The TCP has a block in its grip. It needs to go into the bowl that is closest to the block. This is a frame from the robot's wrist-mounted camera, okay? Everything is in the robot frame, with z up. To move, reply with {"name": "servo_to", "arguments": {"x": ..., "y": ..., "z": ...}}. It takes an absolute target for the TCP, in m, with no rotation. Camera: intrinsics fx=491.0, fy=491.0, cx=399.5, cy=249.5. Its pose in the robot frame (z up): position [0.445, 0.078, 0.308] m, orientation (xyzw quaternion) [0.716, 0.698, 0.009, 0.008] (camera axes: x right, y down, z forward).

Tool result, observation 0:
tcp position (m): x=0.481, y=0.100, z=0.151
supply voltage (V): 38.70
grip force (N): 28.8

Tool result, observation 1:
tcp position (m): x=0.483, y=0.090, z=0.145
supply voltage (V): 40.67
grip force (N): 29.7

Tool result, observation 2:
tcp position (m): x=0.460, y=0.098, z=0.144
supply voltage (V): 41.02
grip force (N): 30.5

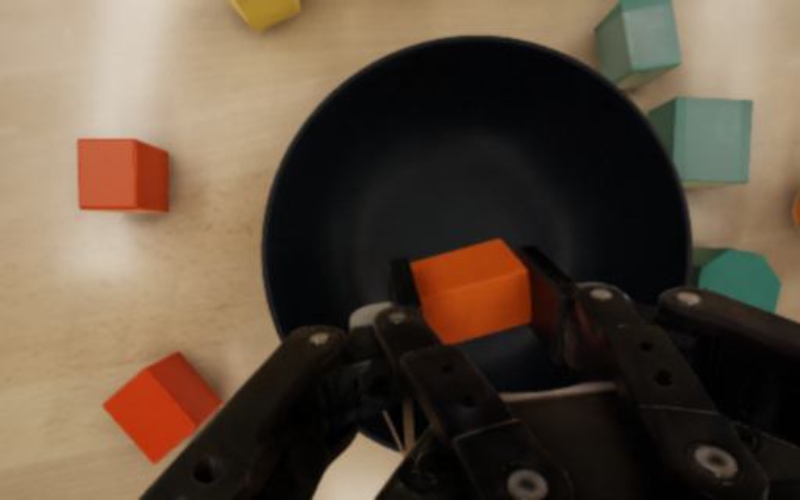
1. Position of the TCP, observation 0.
x=0.481, y=0.100, z=0.151
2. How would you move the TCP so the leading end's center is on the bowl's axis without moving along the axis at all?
{"name": "servo_to", "arguments": {"x": 0.453, "y": 0.109, "z": 0.144}}
